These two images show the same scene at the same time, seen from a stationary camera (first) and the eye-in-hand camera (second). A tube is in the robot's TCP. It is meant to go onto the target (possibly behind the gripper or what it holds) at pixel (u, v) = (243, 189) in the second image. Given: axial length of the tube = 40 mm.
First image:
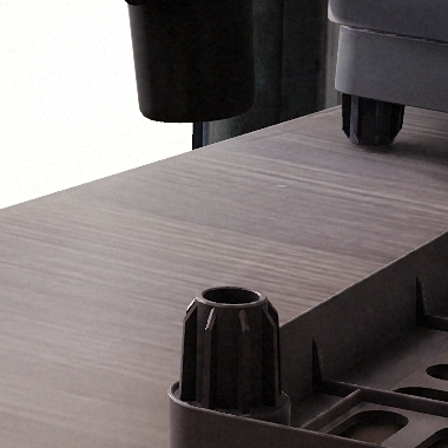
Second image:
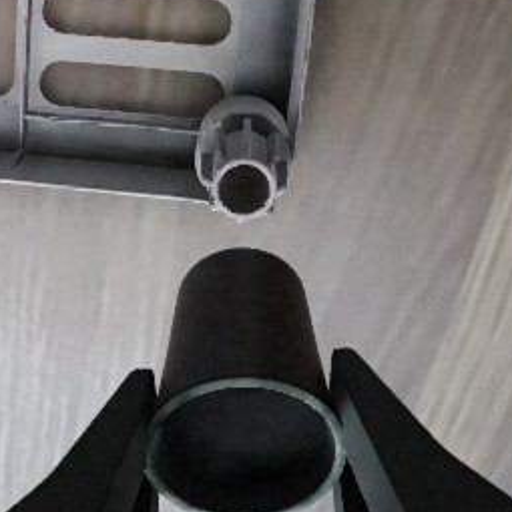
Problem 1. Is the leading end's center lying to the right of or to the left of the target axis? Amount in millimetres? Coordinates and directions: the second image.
Left, 0.6 mm
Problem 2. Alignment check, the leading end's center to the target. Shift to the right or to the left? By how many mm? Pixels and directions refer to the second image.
Right, 0.6 mm
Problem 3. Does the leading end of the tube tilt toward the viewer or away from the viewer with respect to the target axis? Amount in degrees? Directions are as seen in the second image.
Toward, 5 degrees
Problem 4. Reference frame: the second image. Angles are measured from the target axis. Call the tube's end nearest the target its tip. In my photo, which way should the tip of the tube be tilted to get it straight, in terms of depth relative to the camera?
Away from the camera
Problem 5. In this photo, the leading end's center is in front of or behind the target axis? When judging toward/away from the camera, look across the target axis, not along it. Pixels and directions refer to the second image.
Behind
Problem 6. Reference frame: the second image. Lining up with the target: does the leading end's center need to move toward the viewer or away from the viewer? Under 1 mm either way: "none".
Toward
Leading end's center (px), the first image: [197, 112]
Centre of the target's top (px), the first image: [232, 295]
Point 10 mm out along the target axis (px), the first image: [233, 246]
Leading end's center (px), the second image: [241, 299]
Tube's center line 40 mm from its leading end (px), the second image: [244, 458]
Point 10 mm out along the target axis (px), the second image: [243, 205]
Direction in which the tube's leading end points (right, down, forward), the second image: [0.02, -0.38, 0.92]
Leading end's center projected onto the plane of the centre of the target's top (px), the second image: [241, 225]
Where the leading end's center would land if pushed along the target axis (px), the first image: [193, 288]
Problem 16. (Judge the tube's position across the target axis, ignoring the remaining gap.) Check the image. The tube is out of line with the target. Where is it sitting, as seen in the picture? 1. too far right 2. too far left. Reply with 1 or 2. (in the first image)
2
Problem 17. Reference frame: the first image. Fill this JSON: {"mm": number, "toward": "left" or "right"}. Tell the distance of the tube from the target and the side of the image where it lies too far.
{"mm": 7.6, "toward": "left"}
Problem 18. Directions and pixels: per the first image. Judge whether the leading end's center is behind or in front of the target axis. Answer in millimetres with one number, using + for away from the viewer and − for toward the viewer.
3.6
